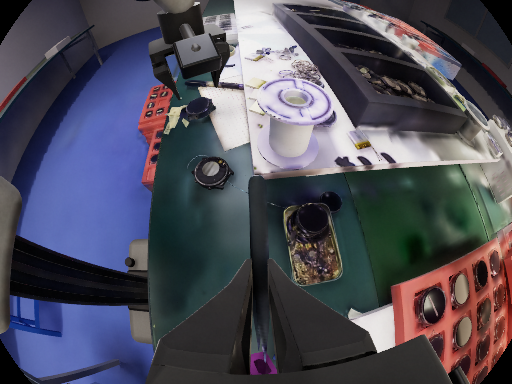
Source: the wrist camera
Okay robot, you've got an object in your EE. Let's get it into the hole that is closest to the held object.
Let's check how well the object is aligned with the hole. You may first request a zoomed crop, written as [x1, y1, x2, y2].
[210, 284, 310, 384]
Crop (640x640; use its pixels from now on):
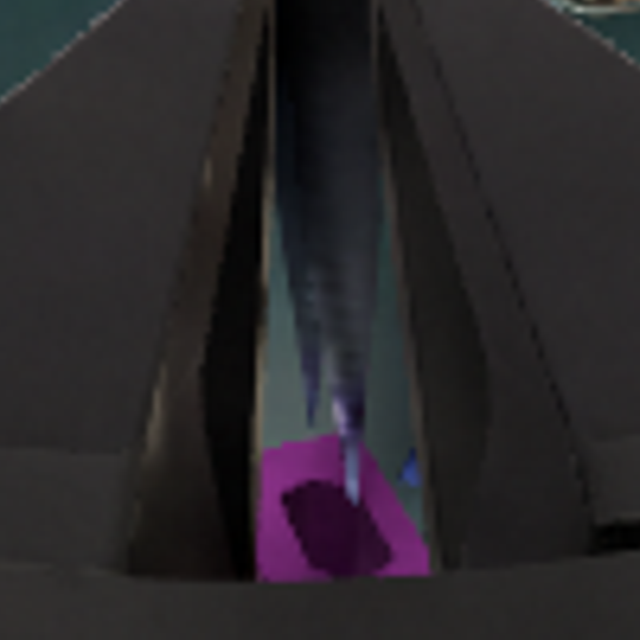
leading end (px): (332, 462)
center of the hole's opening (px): (335, 528)
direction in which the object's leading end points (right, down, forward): [0.03, 0.99, 0.17]
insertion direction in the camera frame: [0.02, 1.00, 0.04]
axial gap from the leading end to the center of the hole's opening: 0.21 cm
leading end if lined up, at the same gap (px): (335, 518)
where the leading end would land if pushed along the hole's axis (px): (332, 472)

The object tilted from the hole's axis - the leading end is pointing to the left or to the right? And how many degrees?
1° right

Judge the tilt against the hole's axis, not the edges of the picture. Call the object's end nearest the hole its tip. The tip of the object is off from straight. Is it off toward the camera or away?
away

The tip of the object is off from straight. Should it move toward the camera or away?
toward

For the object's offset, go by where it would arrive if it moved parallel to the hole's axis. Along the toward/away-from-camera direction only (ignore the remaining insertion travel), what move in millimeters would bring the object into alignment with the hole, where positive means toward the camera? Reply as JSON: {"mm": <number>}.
{"mm": 9.9}

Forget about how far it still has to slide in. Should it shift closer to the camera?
Yes
